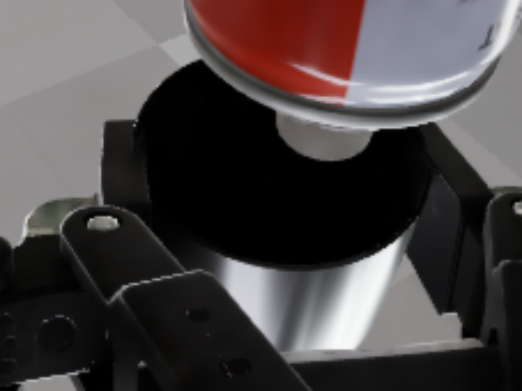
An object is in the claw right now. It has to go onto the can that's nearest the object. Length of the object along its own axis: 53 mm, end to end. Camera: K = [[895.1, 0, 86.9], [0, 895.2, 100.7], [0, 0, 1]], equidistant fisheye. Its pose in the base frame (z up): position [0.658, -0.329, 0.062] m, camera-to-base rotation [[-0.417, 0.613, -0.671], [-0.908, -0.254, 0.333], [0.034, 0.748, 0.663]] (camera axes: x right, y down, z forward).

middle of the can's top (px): x=323, y=128
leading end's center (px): x=284, y=144
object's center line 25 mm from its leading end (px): x=266, y=234
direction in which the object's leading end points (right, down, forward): [-0.03, -0.72, -0.69]
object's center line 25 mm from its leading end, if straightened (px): x=268, y=237
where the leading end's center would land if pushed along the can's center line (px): x=286, y=132
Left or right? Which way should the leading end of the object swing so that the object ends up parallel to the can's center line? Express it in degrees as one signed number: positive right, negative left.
-1
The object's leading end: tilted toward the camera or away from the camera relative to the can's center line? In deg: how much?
2° toward
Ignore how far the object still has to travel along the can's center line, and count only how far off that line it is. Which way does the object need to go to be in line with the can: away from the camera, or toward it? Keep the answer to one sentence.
It needs to go away from the camera.
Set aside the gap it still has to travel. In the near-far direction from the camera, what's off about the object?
It's too near the camera.
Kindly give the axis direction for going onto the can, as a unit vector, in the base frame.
[0.00, 0.00, -1.00]
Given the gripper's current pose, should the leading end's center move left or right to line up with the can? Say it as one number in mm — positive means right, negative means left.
6.3
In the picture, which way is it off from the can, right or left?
left
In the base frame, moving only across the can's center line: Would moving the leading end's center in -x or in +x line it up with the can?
-x
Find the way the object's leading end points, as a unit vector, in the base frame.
[0.03, -0.02, -1.00]
